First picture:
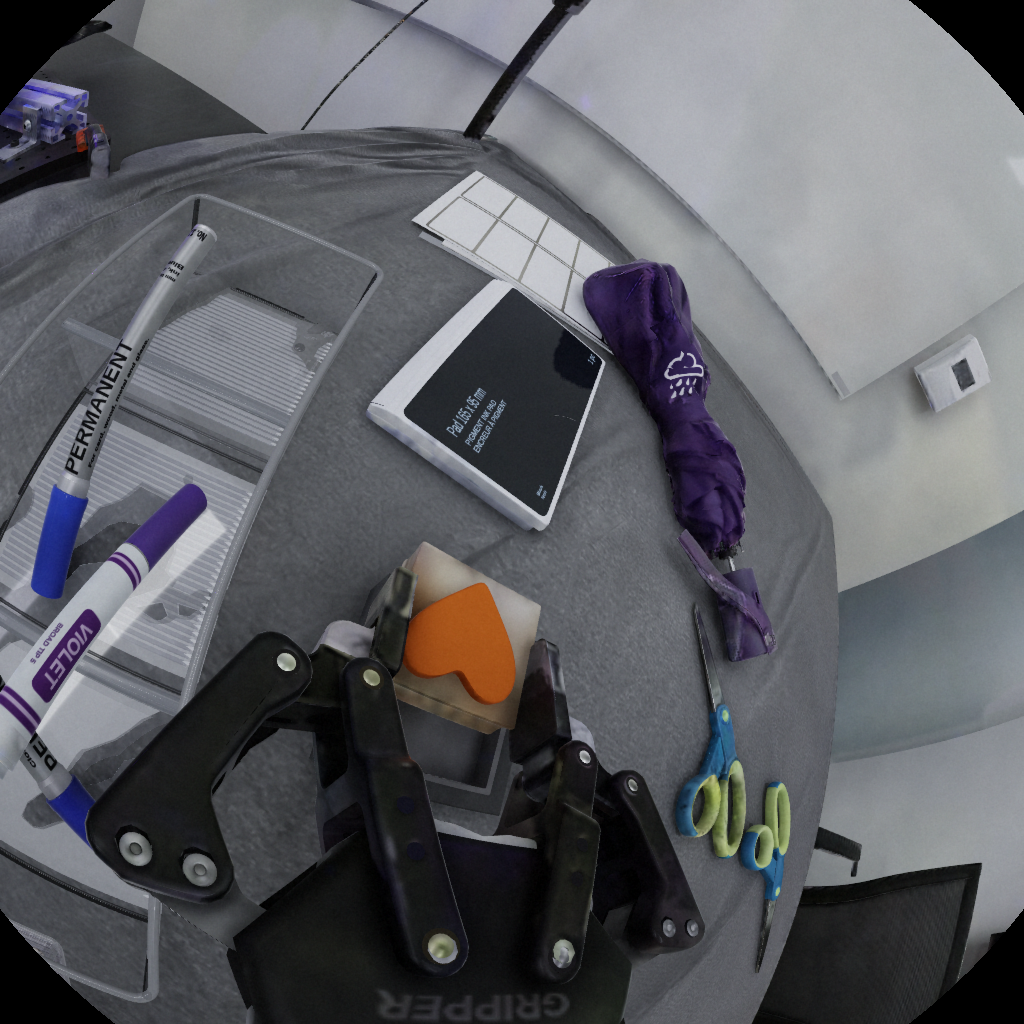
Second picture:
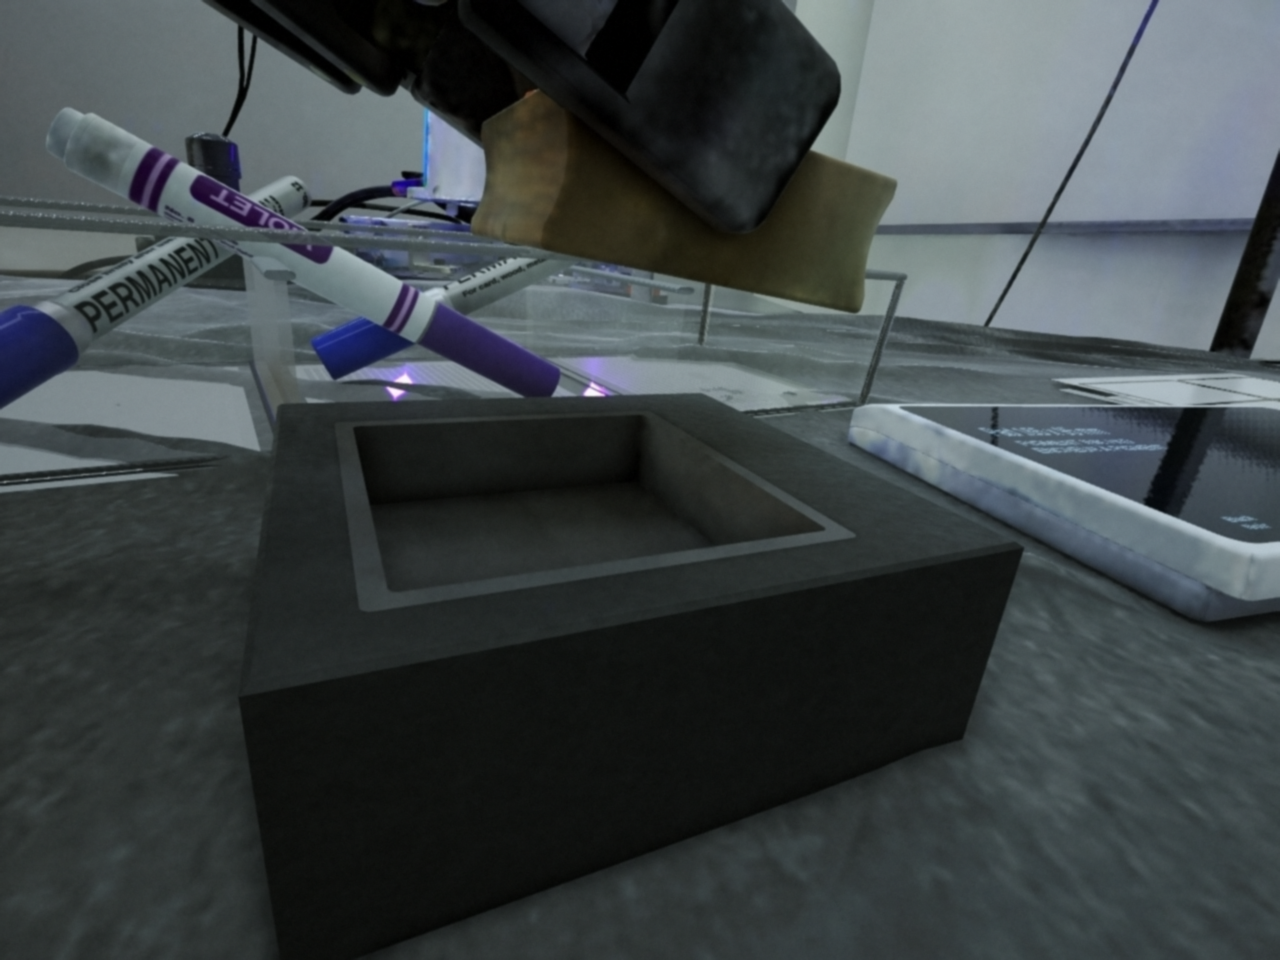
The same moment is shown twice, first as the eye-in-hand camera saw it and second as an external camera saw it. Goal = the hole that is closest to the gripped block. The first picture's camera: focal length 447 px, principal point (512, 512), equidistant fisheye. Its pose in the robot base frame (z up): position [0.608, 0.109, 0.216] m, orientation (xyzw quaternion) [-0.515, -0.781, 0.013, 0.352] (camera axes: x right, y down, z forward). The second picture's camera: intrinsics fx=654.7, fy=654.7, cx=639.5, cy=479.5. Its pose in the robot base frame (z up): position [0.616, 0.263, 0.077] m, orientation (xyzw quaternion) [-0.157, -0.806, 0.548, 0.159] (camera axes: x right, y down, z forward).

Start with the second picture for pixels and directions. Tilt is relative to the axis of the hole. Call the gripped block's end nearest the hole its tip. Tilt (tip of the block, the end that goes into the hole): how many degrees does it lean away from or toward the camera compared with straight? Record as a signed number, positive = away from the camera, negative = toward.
-2°

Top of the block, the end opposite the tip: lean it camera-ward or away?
Camera-ward
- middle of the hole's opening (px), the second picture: (561, 471)
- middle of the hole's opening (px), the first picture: (446, 717)
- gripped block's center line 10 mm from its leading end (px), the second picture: (657, 204)

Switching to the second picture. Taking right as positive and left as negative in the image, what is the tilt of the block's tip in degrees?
-6°
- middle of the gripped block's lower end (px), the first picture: (443, 648)

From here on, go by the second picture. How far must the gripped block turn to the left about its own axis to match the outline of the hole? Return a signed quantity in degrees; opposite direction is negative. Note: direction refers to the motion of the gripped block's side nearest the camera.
-3

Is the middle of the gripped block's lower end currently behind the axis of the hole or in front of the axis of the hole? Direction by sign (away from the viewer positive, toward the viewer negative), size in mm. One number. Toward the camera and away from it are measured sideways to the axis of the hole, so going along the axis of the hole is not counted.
26

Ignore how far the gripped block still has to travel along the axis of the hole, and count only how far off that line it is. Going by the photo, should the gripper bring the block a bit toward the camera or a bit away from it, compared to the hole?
A bit toward the camera, 26 mm.
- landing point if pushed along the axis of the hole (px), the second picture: (632, 426)
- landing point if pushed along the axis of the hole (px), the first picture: (417, 656)
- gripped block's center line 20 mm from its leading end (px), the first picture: (471, 633)
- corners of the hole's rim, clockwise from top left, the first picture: (406, 637), (512, 680), (485, 789), (367, 755)

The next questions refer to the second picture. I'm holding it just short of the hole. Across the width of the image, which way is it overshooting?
To the right.

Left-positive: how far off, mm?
-10 mm
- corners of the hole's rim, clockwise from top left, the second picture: (352, 426), (643, 414), (828, 530), (388, 593)
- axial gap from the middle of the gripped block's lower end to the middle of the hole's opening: 26 mm
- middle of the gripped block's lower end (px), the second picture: (645, 270)
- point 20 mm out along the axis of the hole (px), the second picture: (568, 324)

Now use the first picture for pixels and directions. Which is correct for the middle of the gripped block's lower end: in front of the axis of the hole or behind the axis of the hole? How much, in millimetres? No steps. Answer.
in front, 9 mm

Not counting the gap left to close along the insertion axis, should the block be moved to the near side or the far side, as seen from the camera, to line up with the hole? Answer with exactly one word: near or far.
far

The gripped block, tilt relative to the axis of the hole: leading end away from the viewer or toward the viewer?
toward

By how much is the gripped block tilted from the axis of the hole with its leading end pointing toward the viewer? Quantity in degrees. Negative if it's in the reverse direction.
3
